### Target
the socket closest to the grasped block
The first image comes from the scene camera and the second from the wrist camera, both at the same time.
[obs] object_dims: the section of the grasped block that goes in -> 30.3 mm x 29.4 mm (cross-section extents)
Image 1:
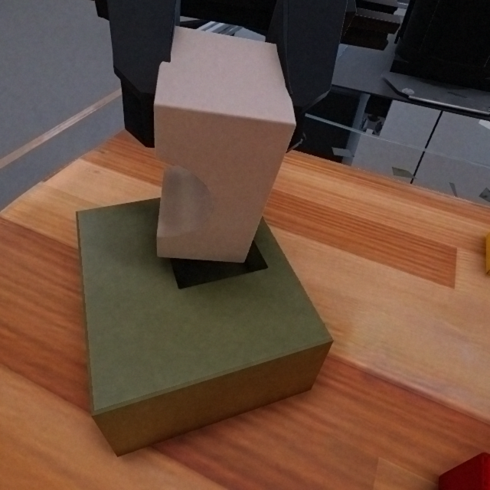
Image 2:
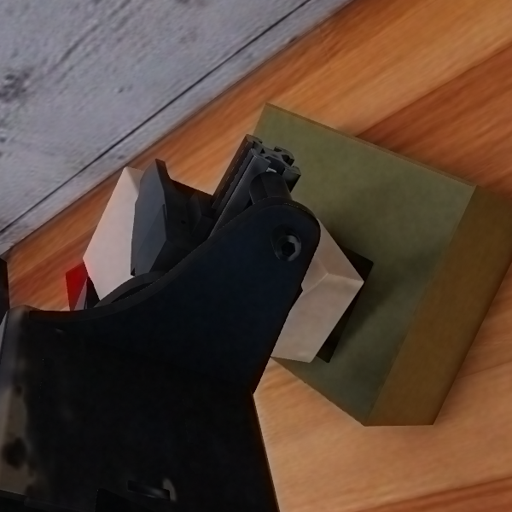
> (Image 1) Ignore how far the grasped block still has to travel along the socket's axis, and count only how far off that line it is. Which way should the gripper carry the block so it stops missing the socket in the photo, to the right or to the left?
It should carry it to the right.

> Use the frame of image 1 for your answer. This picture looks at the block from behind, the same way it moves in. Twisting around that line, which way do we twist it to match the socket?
Counterclockwise.

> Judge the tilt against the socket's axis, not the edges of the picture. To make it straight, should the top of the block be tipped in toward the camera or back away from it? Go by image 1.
It should be tipped 13 degrees back away from the camera.

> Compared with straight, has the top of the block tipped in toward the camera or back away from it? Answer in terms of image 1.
It has tipped 13 degrees in toward the camera.

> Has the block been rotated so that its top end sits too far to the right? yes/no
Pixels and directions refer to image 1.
yes

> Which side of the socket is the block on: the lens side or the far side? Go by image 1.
the far side

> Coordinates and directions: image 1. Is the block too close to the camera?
No.

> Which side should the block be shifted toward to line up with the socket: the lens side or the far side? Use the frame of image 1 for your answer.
the lens side
